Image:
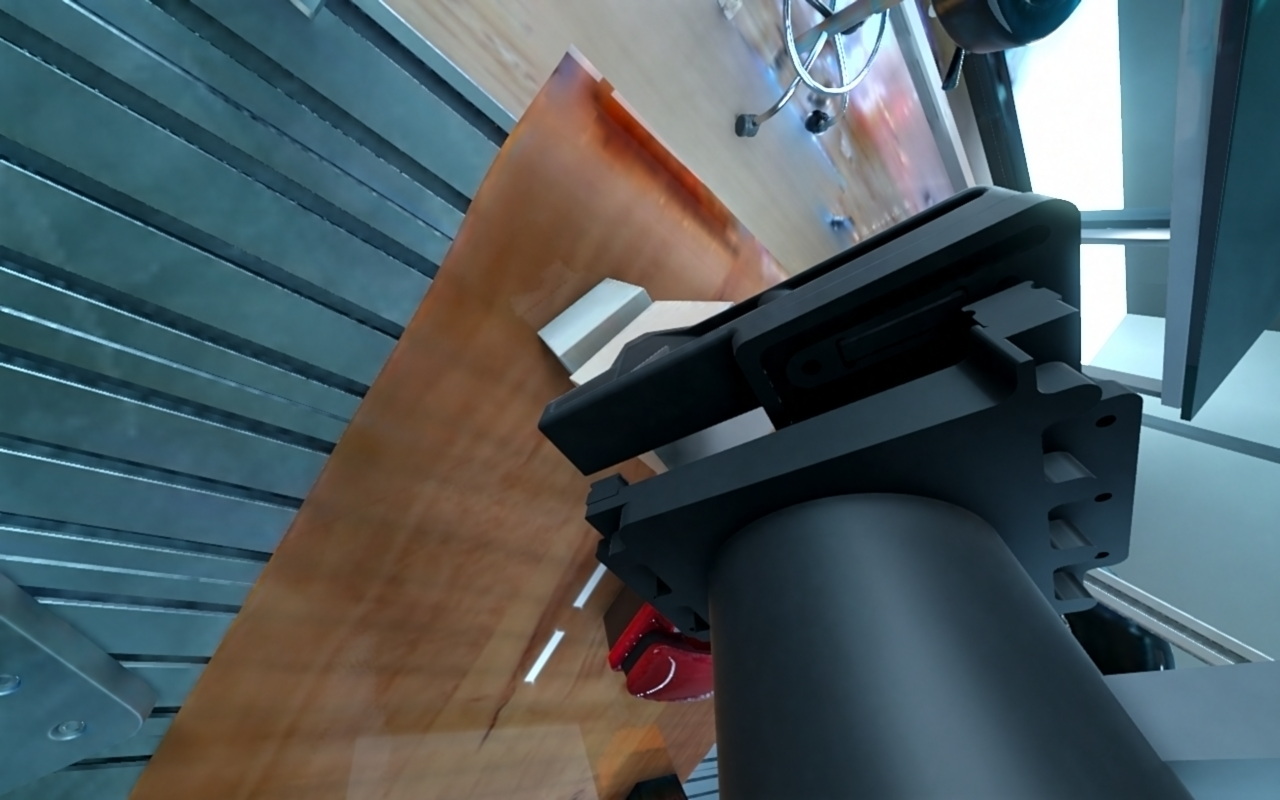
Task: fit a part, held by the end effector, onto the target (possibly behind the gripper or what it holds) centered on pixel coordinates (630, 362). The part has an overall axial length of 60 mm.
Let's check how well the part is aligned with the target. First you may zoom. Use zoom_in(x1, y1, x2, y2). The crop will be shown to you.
zoom_in(530, 260, 780, 510)
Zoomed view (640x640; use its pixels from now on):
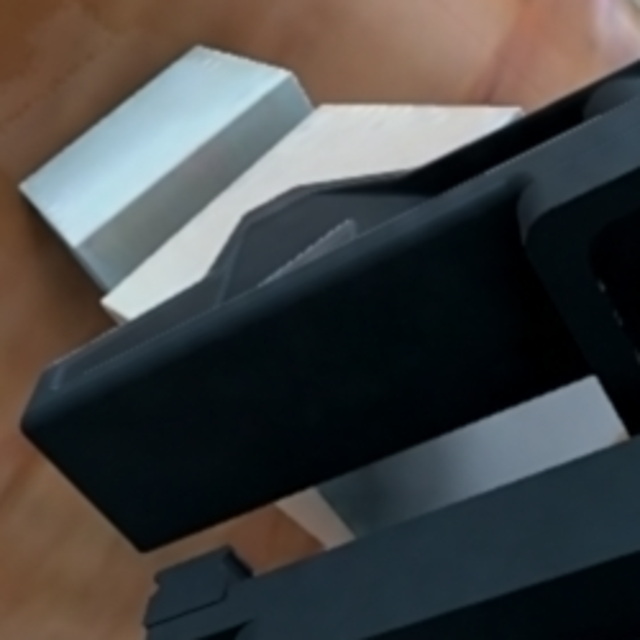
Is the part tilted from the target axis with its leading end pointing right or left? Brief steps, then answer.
Leading end at [296, 311]
10 mm back along its center line: [319, 320]
If it were straight, that would be at [317, 327]
The difference has a component of 1.5 px right
At about 4.62 px/mm, that's 1.5 / 4.62 = 0.3 mm
Its back end leans asin(0.3 / 10) = 2° that way, so its leading end points left
=> left
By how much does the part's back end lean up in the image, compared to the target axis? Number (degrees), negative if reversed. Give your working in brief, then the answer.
Leading end at [296, 311]
10 mm back along its center line: [319, 320]
If it were straight, that would be at [317, 327]
The difference has a component of 6.4 px up in the image
At about 4.75 px/mm, that's 6.4 / 4.75 = 1.3 mm
Its back end leans asin(1.3 / 10) = 7° that way, so its leading end points down in the image
=> 7
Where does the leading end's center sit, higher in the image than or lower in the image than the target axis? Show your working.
Leading end at [296, 311], target at [256, 262]
Gap along the axis ≈ 22.3 mm
Pushed straight on, it lands at [253, 279]
Its miss has a component of 16.2 px down in the image
Scale that way ≈ 4.27 px/mm
Offset = 16.2 / 4.27 = 3.8 mm
=> lower
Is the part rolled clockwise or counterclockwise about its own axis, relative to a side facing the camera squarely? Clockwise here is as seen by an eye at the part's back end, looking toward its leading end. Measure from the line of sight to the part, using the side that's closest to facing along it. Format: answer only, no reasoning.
clockwise
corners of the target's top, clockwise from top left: [70, 246], [292, 69], [413, 275], [224, 434]
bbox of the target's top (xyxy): [70, 69, 413, 434]
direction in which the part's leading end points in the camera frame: [-0.44, -0.23, 0.87]
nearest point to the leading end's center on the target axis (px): [299, 292]
